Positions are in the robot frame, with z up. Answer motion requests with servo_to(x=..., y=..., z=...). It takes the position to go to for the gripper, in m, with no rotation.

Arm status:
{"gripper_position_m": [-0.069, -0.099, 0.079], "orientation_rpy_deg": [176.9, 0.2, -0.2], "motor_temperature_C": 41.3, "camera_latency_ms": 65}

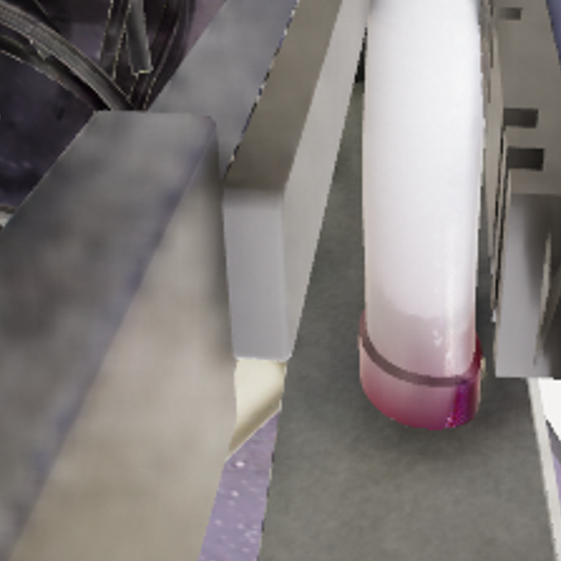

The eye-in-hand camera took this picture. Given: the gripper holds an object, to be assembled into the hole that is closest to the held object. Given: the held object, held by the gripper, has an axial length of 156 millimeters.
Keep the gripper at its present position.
servo_to(x=-0.069, y=-0.099, z=0.079)
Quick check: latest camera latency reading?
65 ms
